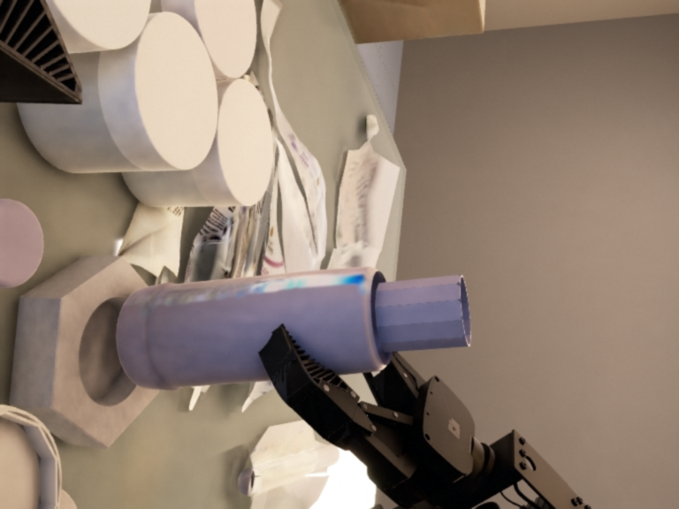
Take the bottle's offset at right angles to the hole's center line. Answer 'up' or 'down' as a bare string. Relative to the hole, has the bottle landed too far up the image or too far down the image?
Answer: up

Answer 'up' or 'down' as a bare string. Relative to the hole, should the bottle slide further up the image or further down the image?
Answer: down

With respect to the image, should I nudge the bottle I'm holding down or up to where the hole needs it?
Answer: down

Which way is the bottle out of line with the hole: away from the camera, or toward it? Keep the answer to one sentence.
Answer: It is out of line away from the camera.

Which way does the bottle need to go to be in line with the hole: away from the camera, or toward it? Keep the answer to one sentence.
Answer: It needs to go toward the camera.

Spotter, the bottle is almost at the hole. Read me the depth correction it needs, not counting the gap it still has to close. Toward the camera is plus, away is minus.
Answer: +15 mm

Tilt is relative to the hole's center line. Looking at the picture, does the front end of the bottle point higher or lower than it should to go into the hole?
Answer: lower

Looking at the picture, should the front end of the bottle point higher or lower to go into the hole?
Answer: higher

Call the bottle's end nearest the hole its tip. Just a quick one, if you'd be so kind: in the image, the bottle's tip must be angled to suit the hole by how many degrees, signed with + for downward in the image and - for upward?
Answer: -7°
